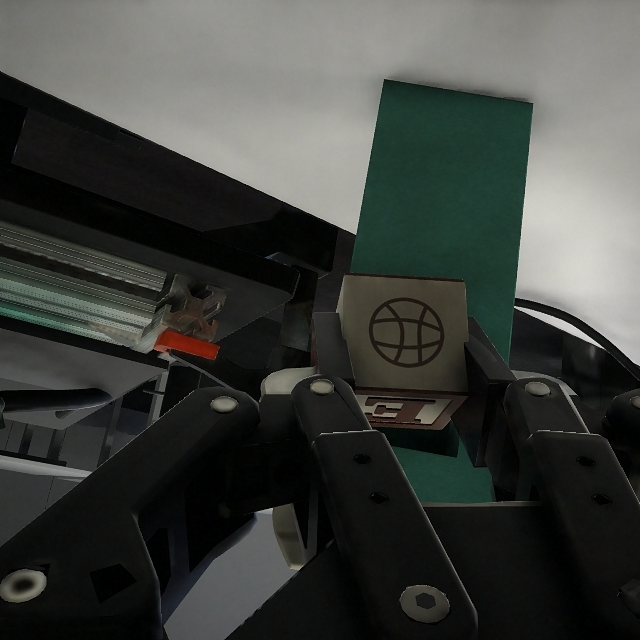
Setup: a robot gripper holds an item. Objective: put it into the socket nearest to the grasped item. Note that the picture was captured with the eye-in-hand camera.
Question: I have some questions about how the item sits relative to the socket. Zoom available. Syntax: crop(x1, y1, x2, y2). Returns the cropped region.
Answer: crop(220, 220, 550, 550)
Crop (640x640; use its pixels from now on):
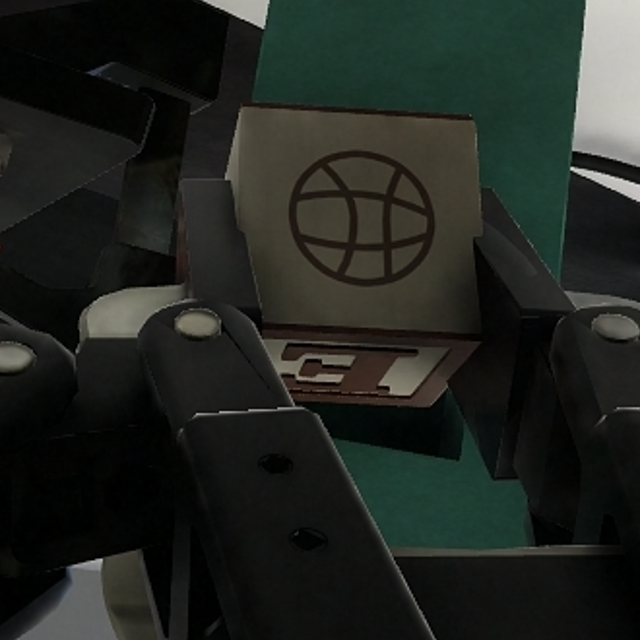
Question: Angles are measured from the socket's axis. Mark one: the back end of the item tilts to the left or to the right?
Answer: right
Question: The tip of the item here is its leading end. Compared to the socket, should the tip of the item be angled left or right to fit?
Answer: Right.
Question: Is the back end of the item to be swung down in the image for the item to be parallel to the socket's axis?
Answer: Yes
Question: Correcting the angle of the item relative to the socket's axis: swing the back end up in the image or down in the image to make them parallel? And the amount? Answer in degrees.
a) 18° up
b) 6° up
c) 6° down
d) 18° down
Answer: c
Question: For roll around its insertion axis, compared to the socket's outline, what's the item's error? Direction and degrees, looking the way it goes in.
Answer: Counterclockwise 8°
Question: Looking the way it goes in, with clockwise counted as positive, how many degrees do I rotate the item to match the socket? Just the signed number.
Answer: +8
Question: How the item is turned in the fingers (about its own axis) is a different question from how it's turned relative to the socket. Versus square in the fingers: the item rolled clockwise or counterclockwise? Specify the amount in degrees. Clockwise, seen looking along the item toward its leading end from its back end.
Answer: 3° clockwise
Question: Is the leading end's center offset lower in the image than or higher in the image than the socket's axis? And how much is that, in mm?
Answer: 3 mm higher
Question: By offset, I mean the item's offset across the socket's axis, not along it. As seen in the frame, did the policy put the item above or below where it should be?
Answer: Above
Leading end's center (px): [321, 299]
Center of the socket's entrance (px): [369, 339]
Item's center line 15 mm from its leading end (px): [340, 260]
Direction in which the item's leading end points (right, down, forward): [-0.07, 0.41, 0.91]
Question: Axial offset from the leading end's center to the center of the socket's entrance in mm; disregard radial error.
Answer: Can't tell exactly from nearly end-on: roughly 0 to 19 mm. A look from the side would help.
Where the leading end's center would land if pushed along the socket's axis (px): [312, 318]
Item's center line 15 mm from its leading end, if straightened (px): [334, 272]
